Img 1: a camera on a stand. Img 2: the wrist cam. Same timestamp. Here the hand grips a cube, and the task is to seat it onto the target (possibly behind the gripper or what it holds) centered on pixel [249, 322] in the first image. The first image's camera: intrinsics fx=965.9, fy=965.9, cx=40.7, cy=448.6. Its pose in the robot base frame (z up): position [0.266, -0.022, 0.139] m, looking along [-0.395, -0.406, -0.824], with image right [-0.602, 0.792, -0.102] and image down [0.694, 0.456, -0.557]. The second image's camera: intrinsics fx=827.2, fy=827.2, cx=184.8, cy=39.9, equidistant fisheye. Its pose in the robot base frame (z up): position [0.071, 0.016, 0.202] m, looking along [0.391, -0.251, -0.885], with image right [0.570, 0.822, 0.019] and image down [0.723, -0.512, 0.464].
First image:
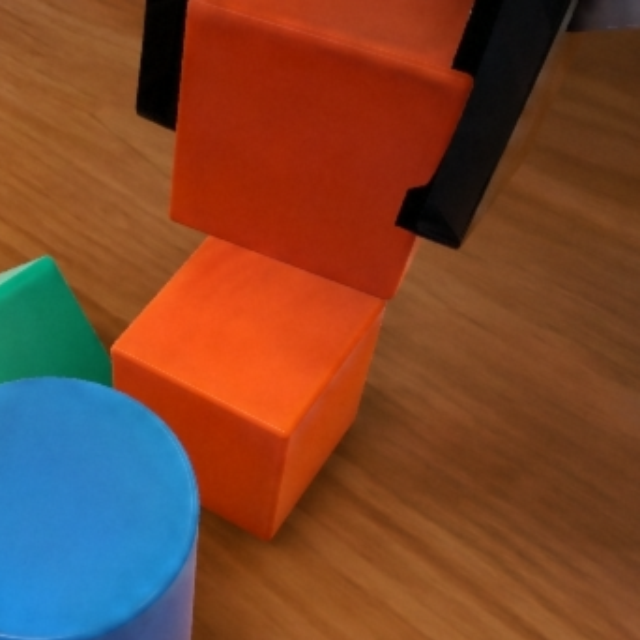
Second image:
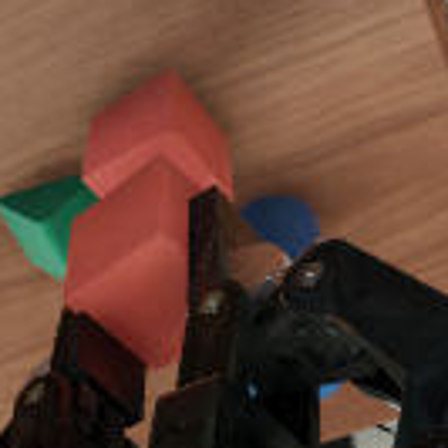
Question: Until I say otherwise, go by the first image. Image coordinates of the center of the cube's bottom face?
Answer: [320, 187]
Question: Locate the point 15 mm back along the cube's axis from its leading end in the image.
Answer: [347, 85]
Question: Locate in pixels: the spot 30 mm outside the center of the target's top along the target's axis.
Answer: [268, 154]
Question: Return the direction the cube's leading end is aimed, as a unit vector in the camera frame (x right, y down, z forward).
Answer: [0.04, 0.55, 0.84]
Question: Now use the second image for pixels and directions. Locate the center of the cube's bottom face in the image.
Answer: [158, 223]
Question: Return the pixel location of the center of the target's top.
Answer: [158, 191]
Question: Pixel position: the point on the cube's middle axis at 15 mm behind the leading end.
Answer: [159, 264]
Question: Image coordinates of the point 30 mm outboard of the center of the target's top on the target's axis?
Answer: [157, 270]
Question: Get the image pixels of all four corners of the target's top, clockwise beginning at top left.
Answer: [79, 180], [171, 126], [236, 201], [147, 249]
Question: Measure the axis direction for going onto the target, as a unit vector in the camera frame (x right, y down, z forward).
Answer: [-0.02, -0.46, 0.89]
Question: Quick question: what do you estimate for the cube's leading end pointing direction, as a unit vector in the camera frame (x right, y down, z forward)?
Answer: [-0.05, -0.42, 0.91]
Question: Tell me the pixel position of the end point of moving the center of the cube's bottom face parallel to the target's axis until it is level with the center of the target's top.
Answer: [158, 167]
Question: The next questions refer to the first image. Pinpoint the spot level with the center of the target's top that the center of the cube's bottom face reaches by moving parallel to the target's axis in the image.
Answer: [299, 306]
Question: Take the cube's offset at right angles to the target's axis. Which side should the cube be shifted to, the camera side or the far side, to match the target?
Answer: The camera side, 4 mm.
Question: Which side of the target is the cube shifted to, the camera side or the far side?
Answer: The far side, 4 mm.
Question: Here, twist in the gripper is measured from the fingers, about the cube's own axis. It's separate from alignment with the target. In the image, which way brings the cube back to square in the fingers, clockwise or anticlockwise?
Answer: clockwise
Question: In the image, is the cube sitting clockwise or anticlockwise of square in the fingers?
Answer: anticlockwise
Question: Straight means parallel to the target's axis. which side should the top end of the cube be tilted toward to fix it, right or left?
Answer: left
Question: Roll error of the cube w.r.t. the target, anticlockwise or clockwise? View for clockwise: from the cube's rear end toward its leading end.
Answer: anticlockwise
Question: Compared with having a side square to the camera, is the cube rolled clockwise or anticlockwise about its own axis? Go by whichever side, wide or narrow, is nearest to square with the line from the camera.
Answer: clockwise
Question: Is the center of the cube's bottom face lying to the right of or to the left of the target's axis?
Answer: right
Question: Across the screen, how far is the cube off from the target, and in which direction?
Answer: 7 mm to the right
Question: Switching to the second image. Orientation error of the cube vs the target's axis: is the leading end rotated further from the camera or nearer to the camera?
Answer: further
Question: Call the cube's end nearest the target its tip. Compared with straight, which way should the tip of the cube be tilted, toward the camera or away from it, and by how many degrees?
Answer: Toward the camera, 3°
